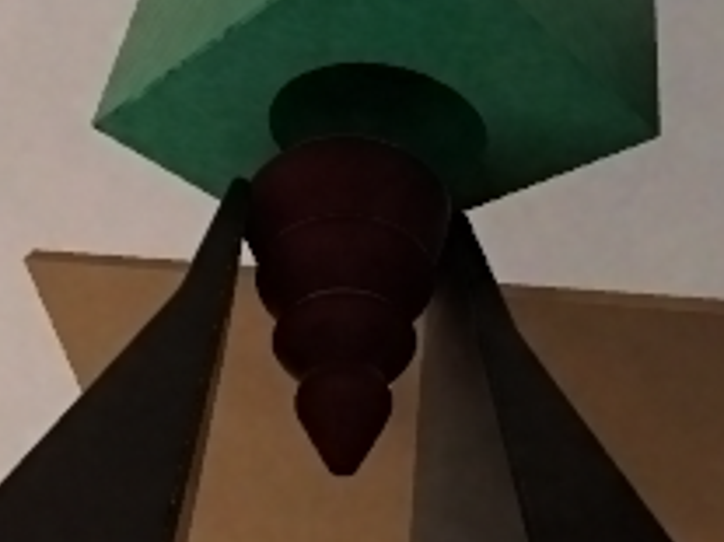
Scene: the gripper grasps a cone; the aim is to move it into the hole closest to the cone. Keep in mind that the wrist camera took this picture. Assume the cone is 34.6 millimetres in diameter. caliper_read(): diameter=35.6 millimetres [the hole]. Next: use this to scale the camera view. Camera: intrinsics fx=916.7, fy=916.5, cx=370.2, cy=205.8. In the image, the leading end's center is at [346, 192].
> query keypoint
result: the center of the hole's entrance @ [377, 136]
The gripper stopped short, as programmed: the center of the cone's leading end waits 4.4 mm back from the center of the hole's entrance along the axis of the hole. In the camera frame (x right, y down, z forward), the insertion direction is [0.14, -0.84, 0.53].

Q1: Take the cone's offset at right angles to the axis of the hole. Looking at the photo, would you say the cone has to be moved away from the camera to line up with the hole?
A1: No

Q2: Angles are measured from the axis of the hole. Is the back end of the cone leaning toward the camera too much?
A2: Yes

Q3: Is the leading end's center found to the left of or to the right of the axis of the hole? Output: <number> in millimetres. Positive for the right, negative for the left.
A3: -3.4

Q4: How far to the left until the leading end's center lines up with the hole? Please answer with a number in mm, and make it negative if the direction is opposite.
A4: -3.4

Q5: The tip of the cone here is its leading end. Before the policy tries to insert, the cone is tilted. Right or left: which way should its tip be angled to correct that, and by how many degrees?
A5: Right, 7 degrees

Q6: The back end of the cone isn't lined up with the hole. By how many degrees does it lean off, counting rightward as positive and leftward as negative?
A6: +7°
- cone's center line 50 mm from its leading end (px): [342, 461]
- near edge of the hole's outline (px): [391, 65]
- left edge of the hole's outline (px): [268, 117]
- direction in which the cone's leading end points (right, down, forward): [-0.01, -0.72, 0.70]
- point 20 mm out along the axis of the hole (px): [359, 243]
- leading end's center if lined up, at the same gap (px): [373, 158]
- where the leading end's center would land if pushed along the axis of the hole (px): [350, 171]
